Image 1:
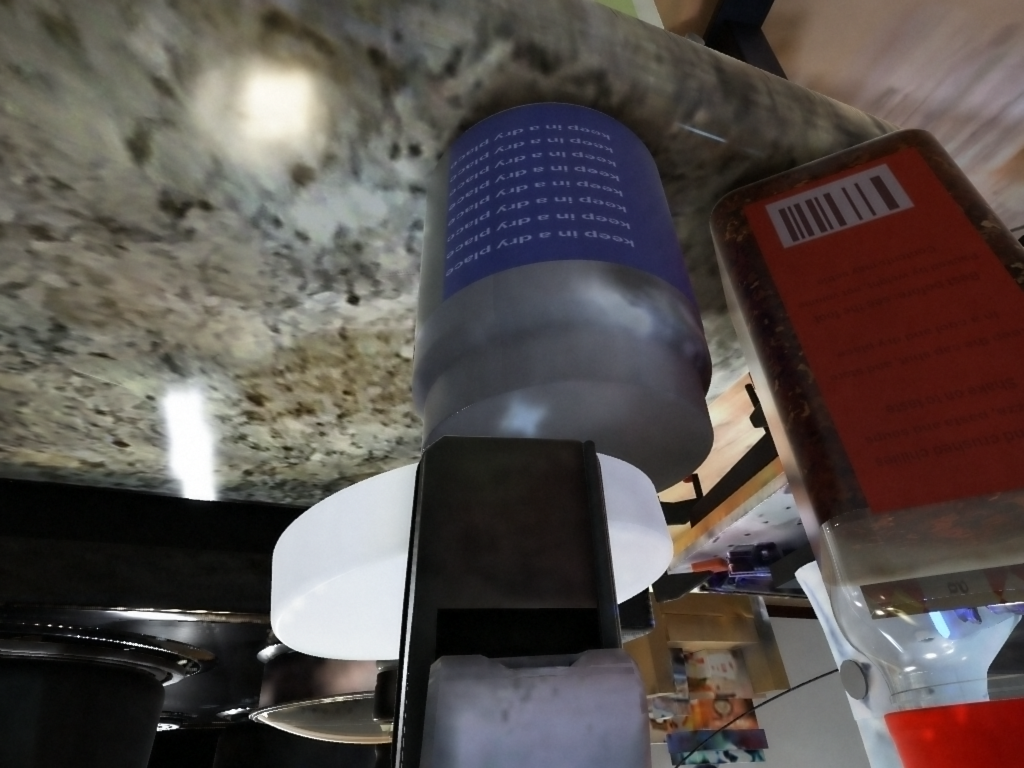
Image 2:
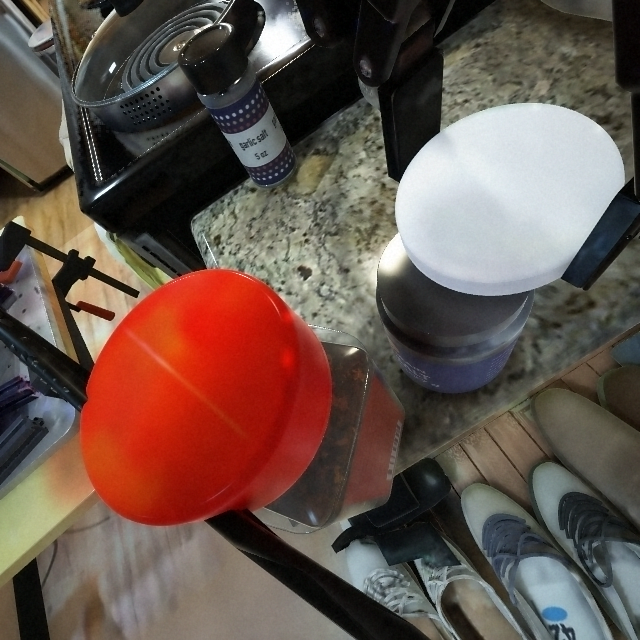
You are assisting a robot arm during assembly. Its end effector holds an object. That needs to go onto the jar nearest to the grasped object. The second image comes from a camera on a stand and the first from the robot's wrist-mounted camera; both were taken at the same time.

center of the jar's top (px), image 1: [566, 462]
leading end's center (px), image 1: [474, 541]
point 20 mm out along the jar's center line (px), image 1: [576, 560]
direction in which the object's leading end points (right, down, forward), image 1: [-0.19, -0.79, 0.58]
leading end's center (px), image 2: [494, 207]
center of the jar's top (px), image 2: [449, 267]
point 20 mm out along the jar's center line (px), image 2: [449, 236]
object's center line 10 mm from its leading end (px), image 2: [495, 190]
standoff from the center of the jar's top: 18 mm
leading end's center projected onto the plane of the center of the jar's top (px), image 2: [489, 238]
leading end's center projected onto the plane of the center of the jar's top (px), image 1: [474, 452]
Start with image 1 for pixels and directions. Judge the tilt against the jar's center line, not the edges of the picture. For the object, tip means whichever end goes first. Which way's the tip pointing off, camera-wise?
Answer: Away from the camera.
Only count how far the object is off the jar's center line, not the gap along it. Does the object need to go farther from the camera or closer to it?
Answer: Farther from the camera, by 6 mm.
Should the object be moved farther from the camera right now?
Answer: Yes
